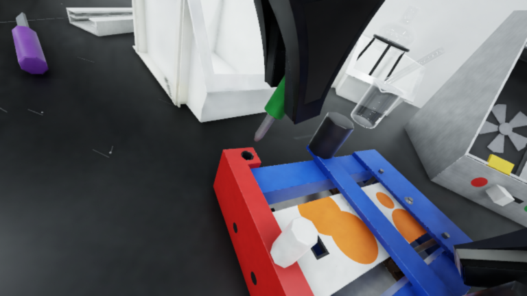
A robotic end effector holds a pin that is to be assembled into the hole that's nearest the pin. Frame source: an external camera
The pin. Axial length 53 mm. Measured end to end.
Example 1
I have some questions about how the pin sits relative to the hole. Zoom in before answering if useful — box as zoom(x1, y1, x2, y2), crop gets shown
zoom(210, 90, 310, 190)
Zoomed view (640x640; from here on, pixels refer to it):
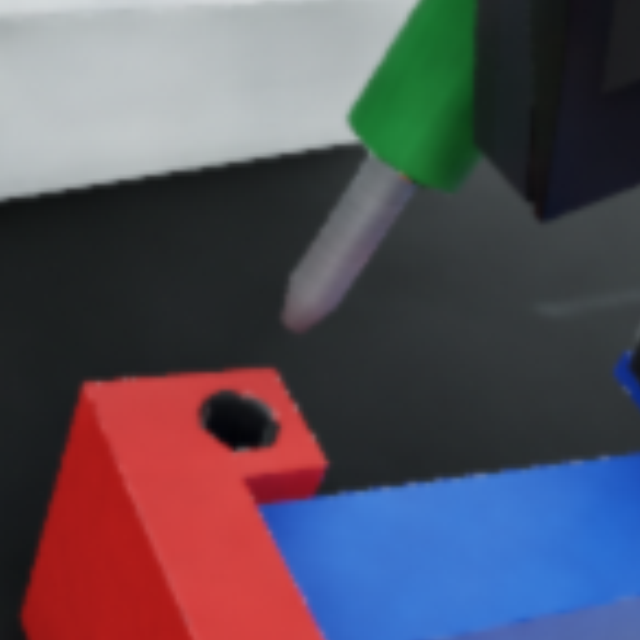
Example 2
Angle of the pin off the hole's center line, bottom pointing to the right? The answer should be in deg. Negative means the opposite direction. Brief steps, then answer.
Bottom at (291, 325)
30 mm back along its center line: (434, 108)
If it were straight, that would be at (379, 101)
The difference has a component of 53.9 px to the right
At about 9.83 px/mm, that's 53.9 / 9.83 = 5.5 mm
Its top leans asin(5.5 / 30) = 11° that way, so its bottom points to the left
So: -11
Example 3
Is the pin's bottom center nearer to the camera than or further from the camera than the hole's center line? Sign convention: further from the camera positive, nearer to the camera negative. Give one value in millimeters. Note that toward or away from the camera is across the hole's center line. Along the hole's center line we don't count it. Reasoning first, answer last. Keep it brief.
Bottom at (291, 325), hole at (240, 420)
Gap along the axis ≈ 8.4 mm
Pushed straight in, it lands at (271, 377)
Its miss has a component of 50.4 px further from the camera
Scale that way ≈ 5.65 px/mm
Offset = 50.4 / 5.65 = 8.9 mm
So: 8.9
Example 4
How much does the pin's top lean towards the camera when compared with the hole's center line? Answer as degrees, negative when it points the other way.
-10
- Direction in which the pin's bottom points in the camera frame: [-0.51, 0.73, 0.45]
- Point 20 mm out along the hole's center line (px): (292, 284)
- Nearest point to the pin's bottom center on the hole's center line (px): (260, 366)
